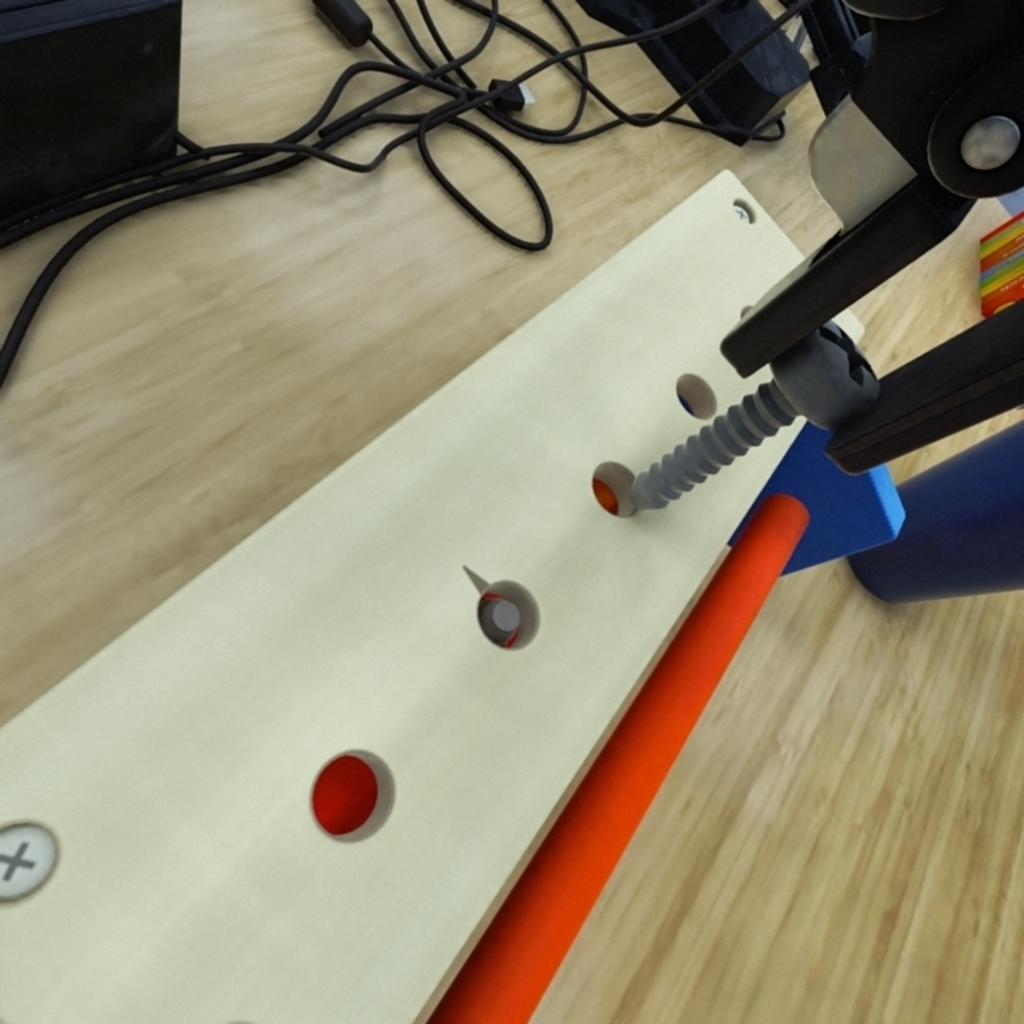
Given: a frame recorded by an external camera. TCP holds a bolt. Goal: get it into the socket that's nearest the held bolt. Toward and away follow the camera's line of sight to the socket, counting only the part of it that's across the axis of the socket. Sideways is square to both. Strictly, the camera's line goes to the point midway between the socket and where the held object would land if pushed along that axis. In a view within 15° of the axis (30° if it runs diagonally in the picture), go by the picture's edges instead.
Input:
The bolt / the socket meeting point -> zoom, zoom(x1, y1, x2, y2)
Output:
zoom(560, 380, 810, 630)
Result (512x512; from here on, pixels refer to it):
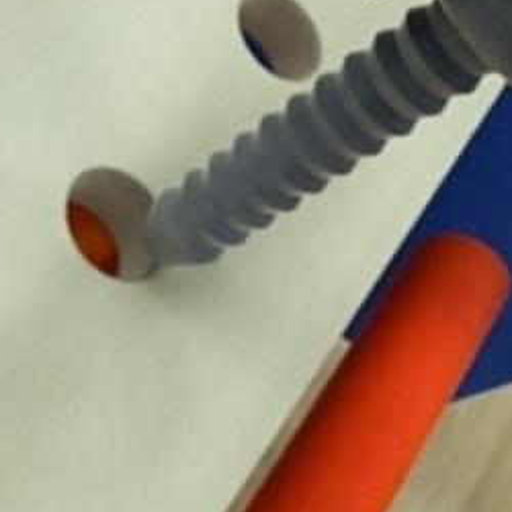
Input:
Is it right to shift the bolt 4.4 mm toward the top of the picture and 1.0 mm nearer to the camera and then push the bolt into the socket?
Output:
No. Swing the bolt's rear end 4 degrees toward the bottom of the picture and 13 degrees nearer to the camera, pivoting on its leading end. Then make that move, and slide it straight in.
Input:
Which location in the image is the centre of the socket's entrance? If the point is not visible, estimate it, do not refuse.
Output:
[117, 223]
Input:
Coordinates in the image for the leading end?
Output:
[160, 246]
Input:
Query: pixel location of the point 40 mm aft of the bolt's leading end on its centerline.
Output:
[484, 20]
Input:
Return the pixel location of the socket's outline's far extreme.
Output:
[153, 201]
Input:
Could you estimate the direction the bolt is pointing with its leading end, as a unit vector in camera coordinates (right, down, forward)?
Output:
[-0.56, 0.47, 0.68]
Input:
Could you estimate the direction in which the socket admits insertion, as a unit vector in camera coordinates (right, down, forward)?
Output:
[-0.44, 0.33, 0.83]
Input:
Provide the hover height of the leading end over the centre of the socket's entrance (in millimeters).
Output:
2.7 mm
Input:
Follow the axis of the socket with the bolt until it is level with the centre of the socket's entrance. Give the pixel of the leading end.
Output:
[145, 254]
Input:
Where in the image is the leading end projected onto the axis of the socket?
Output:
[131, 214]
